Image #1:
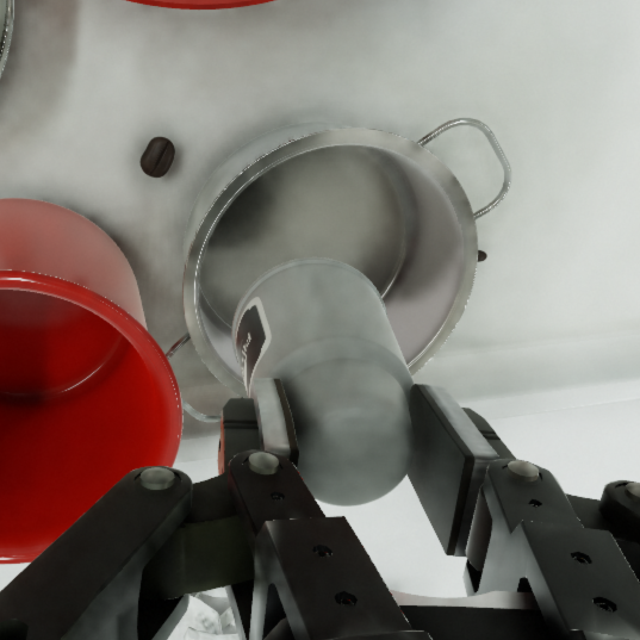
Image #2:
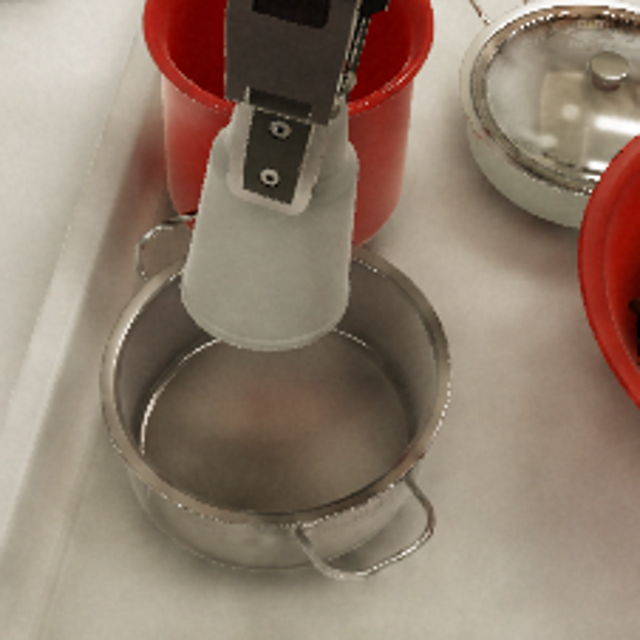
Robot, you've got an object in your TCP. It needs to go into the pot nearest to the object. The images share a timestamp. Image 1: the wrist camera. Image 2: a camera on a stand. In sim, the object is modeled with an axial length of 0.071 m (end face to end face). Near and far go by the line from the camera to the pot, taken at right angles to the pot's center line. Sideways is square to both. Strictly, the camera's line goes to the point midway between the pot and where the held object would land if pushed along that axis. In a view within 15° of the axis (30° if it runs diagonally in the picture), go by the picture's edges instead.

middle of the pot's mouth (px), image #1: (334,285)
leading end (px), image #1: (309,331)
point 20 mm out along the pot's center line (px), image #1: (355,311)
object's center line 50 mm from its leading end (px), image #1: (337,412)
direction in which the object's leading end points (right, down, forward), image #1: [-0.03, -0.42, 0.91]
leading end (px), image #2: (265,290)
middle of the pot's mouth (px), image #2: (279,366)
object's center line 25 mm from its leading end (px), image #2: (275,225)
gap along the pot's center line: 0.0170 m
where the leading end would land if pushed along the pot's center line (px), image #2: (265,325)
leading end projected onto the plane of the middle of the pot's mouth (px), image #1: (293,307)
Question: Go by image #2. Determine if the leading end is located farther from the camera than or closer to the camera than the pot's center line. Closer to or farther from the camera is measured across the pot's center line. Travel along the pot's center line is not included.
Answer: farther
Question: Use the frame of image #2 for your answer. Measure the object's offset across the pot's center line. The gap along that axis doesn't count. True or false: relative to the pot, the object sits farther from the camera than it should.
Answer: True
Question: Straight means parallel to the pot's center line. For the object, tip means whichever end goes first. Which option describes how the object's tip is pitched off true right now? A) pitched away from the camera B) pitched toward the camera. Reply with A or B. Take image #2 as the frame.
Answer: B
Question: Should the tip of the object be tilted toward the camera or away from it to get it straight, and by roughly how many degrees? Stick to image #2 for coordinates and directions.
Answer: Away from the camera, 8.5°
